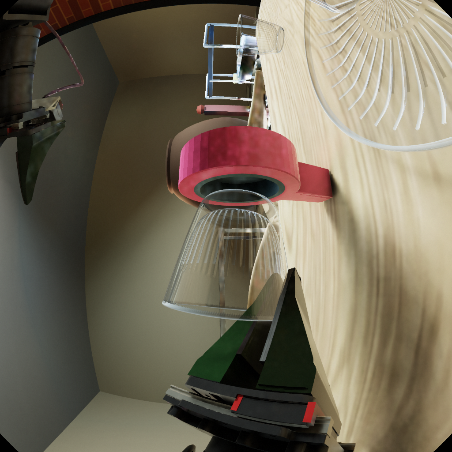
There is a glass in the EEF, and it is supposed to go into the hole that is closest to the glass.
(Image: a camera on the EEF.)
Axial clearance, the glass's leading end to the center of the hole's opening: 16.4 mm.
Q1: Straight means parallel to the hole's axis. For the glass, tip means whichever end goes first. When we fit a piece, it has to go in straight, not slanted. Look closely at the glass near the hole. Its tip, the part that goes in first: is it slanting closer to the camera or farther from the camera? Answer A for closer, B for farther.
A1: B
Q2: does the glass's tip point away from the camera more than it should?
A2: yes
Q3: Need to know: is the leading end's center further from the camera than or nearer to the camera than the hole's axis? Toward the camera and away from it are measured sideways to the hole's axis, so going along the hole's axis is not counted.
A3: nearer
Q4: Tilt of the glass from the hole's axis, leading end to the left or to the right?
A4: right
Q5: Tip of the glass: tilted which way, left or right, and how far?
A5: 6° to the right
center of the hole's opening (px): [239, 191]
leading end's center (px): [238, 206]
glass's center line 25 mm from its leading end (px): [235, 237]
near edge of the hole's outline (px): [239, 176]
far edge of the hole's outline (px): [239, 201]
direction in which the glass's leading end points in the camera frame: [0.11, -0.94, 0.33]
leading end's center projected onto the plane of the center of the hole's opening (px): [238, 186]
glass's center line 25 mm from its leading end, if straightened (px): [239, 239]
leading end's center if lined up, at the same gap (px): [240, 210]
